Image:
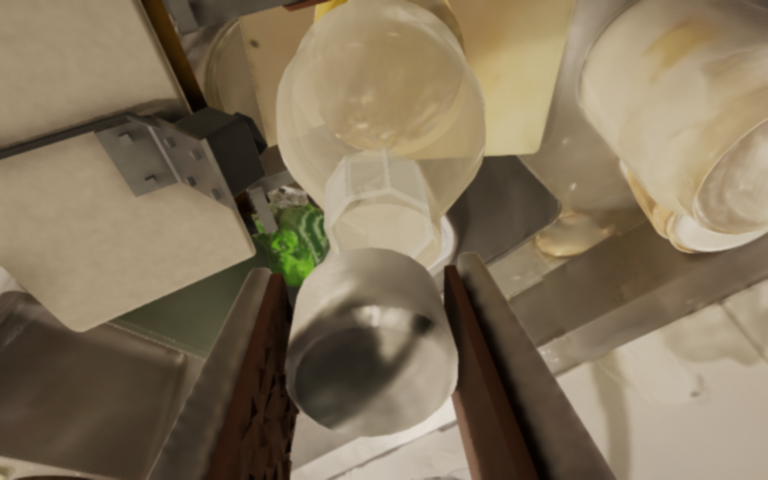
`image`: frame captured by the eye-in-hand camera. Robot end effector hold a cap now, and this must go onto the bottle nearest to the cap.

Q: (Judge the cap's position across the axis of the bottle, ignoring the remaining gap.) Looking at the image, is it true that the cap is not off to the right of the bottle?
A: Yes
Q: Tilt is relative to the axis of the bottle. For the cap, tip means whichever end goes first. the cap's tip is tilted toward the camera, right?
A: no
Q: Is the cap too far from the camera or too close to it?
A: Too far from the camera, by 8 mm.
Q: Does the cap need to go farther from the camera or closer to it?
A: Closer to the camera, by 8 mm.
